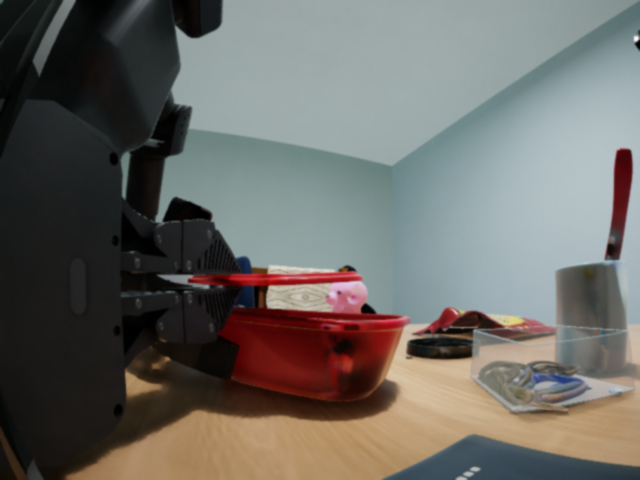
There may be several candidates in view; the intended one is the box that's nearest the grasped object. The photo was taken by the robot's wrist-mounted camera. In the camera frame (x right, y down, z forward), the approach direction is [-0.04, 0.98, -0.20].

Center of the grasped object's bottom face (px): (267, 282)
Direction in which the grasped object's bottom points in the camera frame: [0.03, 0.99, -0.11]
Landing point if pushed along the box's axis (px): (266, 310)
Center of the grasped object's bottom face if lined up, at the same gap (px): (307, 284)
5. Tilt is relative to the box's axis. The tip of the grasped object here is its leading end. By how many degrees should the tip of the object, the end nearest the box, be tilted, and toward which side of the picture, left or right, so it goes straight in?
5° to the left
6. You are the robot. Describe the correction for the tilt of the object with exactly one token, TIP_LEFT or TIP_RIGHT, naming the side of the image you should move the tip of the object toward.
TIP_LEFT
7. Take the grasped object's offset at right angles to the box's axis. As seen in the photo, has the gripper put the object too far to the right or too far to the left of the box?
It has put it too far to the left.
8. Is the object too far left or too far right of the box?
left
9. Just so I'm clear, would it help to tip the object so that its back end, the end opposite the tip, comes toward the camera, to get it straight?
No
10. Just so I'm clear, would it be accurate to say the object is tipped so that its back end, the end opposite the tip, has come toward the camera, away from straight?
Yes
